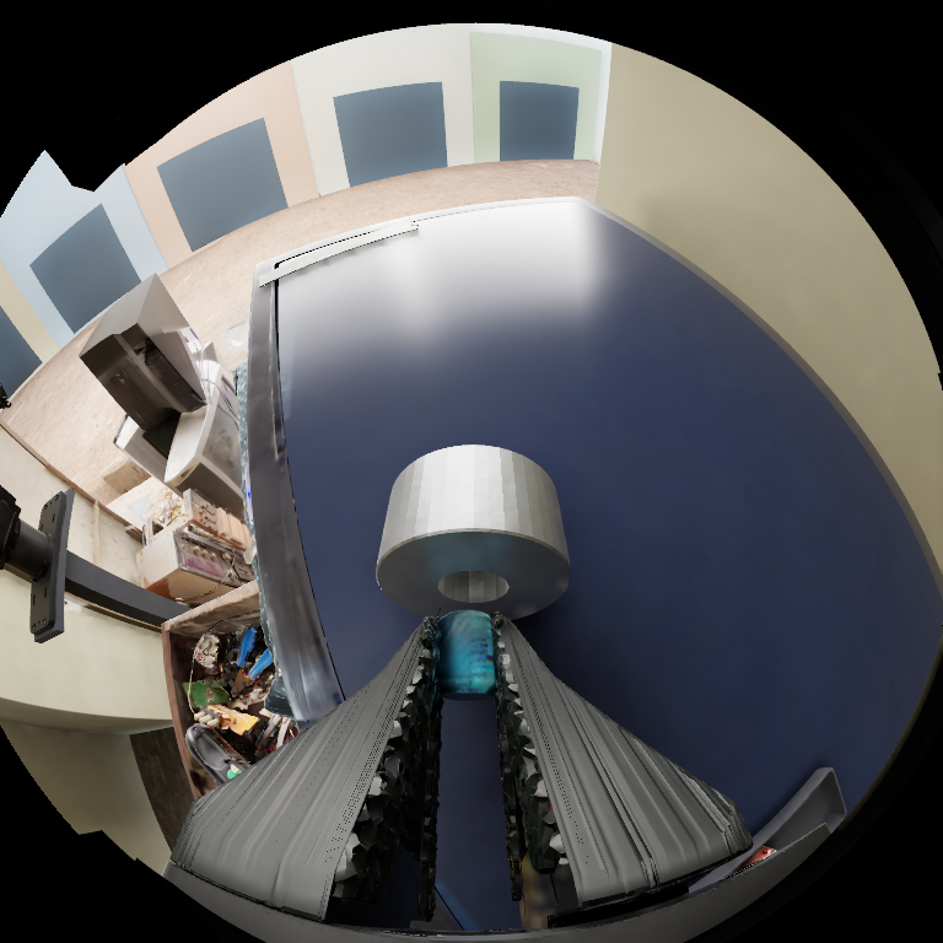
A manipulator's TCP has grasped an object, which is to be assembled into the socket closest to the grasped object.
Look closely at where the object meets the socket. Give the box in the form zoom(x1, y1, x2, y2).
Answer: zoom(360, 510, 590, 740)
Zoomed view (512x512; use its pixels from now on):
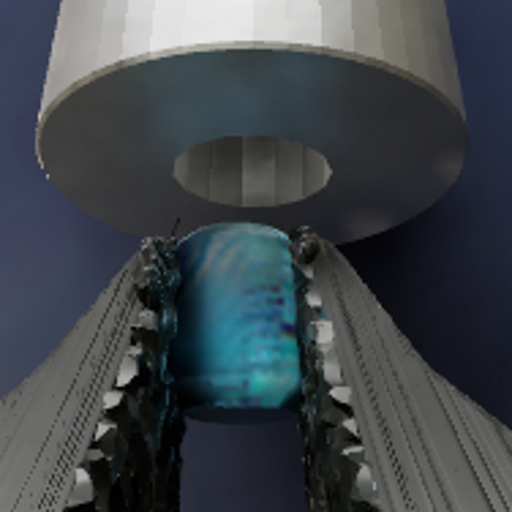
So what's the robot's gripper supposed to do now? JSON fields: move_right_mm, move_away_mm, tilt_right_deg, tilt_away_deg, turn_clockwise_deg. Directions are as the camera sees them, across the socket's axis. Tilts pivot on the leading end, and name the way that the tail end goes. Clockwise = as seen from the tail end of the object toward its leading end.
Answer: {"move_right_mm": 1.6, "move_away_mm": 1.9, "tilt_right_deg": 0, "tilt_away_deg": 1, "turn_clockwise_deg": 0}
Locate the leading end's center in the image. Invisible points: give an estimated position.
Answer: (238, 242)
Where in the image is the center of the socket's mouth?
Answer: (252, 174)
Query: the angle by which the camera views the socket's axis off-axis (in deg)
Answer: 62.2°
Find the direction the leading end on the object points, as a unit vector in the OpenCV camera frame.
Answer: [0.00, -0.69, 0.72]
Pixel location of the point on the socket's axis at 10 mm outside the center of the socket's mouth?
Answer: (251, 243)
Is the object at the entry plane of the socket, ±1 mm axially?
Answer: no
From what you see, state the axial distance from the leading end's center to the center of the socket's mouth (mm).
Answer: 10.8 mm
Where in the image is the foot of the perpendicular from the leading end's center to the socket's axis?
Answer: (251, 248)
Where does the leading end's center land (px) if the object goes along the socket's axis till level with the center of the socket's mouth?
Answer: (239, 167)
